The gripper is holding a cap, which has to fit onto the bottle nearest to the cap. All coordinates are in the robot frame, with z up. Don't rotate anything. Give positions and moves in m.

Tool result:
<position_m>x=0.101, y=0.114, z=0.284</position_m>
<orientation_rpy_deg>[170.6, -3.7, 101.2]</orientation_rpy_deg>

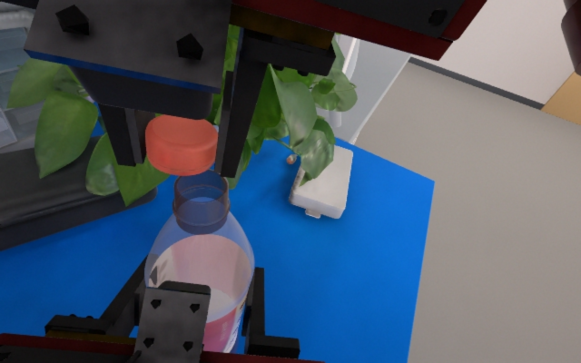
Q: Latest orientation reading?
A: [170.6, -3.7, 101.2]
